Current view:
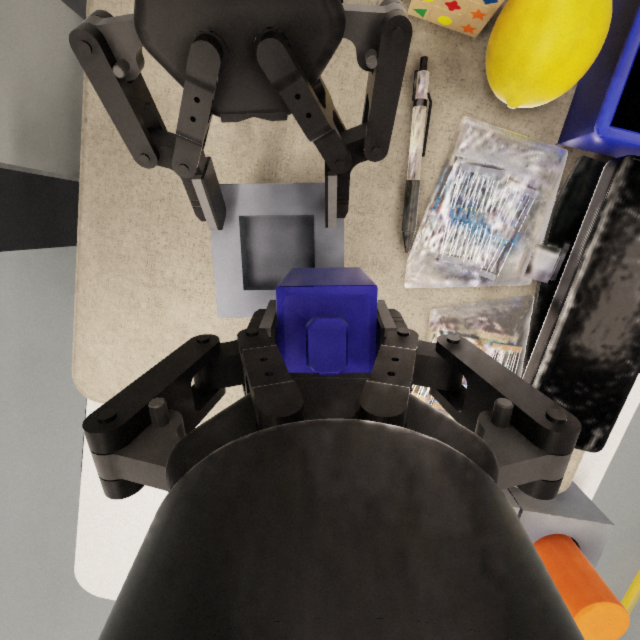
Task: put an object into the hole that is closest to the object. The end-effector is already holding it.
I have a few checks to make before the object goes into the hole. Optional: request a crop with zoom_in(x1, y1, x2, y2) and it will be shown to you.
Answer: zoom_in(180, 110, 500, 430)
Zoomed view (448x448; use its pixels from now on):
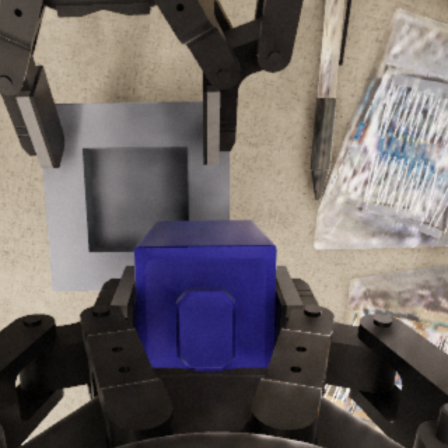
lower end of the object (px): (205, 268)
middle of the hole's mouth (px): (137, 200)
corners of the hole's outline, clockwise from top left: (81, 147), (188, 145), (189, 251), (88, 252)
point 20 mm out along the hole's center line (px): (130, 203)
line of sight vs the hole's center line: 9 degrees
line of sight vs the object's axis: 11 degrees
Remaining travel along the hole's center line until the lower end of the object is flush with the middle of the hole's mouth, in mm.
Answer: Can't tell exactly from nearly end-on: probably 0 to 21 mm. A side view would settle it.
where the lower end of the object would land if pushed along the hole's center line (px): (205, 263)
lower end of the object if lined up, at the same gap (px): (132, 202)
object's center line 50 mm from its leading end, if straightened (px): (203, 295)
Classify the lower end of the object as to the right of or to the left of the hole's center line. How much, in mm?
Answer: right, 32.7 mm
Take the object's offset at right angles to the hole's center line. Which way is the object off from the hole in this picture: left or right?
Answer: right
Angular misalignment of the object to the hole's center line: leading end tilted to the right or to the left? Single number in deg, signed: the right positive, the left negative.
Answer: -1
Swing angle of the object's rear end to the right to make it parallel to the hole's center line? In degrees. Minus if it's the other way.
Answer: -1
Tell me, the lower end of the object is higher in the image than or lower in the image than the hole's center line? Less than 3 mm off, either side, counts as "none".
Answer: lower
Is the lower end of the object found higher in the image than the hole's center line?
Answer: no
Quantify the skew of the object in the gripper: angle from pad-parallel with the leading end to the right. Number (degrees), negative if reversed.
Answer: 1
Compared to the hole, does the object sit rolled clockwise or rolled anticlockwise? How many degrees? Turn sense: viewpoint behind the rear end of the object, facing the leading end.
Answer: 0 degrees
